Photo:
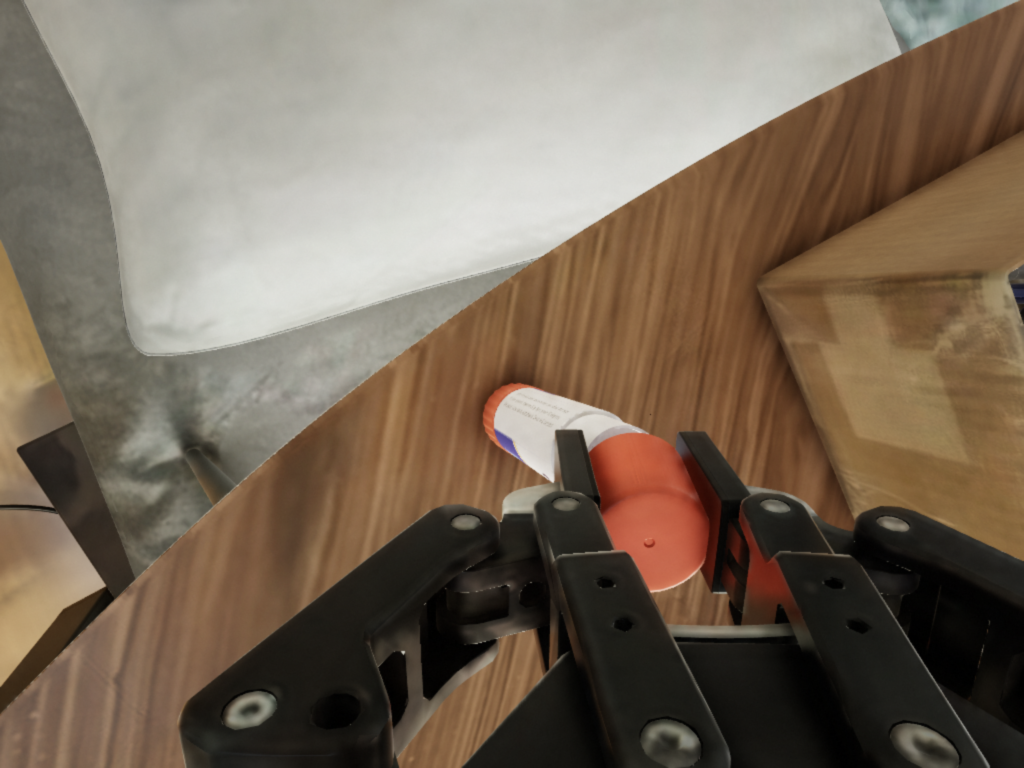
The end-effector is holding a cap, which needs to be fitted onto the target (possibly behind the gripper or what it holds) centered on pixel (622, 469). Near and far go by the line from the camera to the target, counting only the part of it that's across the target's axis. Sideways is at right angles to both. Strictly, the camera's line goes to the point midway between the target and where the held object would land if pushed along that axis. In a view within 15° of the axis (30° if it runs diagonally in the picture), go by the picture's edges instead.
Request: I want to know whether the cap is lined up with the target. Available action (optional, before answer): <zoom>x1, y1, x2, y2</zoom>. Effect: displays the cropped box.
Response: <zoom>500, 340, 730, 570</zoom>
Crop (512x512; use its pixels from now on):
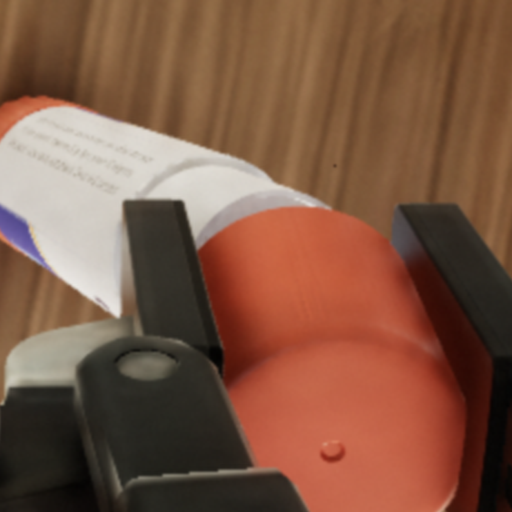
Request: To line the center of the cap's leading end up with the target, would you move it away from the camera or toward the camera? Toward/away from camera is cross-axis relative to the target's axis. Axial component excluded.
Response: Away
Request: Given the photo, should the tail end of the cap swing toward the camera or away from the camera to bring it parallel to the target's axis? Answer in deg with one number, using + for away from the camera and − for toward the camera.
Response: 7.8
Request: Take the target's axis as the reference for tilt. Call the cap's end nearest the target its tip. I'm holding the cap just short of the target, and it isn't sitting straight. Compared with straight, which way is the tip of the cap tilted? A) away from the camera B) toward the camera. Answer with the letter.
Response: A
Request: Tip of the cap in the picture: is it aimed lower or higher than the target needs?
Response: higher
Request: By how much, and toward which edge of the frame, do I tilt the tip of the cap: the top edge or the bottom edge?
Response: 22.1° toward the bottom edge
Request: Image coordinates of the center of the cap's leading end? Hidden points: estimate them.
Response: x=292, y=314
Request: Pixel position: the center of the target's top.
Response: x=272, y=288
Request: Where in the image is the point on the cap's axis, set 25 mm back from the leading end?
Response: x=331, y=447
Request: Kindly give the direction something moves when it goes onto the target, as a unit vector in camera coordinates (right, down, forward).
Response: [-0.28, -0.09, 0.95]
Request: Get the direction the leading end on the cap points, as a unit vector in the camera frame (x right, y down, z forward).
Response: [0.02, -0.37, 0.93]
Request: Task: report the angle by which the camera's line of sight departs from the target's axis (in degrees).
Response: 28.6 deg
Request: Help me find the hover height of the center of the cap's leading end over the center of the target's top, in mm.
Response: 8 mm
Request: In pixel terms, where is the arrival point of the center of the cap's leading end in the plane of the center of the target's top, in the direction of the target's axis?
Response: x=260, y=298
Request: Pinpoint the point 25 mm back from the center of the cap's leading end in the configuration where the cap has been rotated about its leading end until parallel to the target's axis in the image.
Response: x=412, y=376
